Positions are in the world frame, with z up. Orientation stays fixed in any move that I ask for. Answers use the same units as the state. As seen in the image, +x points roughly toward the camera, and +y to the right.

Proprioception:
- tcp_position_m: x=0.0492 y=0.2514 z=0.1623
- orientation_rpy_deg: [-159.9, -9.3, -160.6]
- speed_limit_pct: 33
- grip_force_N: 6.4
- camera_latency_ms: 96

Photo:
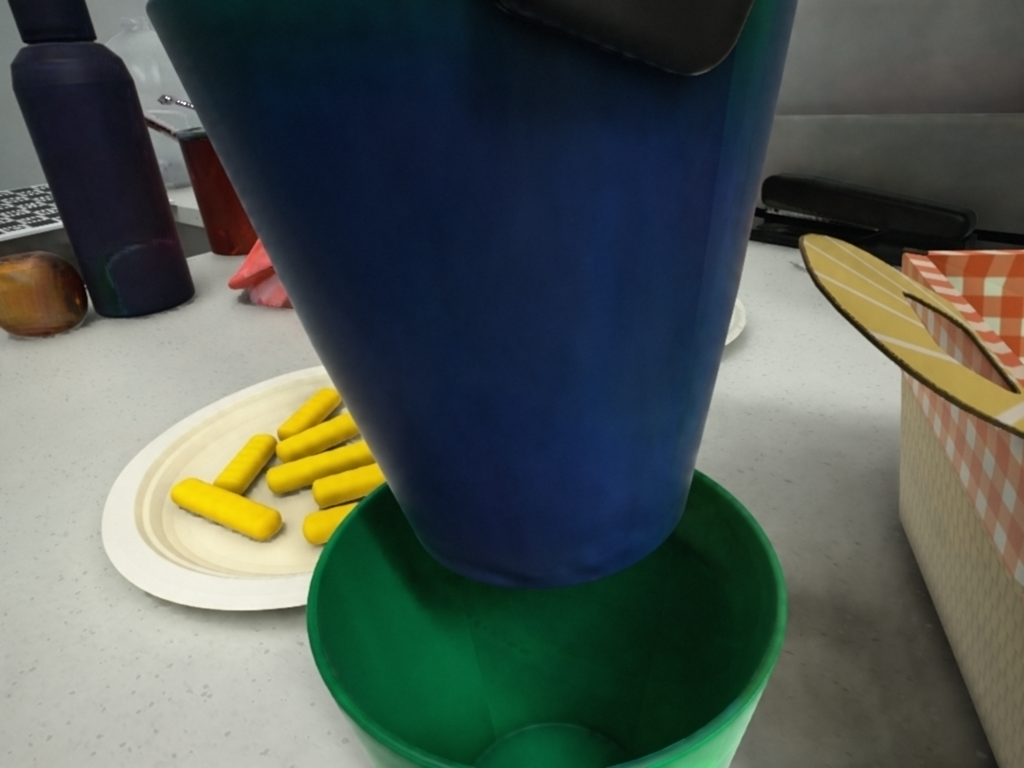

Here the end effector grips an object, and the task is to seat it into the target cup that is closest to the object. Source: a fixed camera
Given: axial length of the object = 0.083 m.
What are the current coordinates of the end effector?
x=0.0492 y=0.2514 z=0.1623

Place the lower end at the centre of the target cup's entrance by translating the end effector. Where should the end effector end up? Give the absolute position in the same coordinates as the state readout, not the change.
x=0.0627 y=0.2496 z=0.1587

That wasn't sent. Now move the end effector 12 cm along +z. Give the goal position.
x=0.0492 y=0.2514 z=0.2823
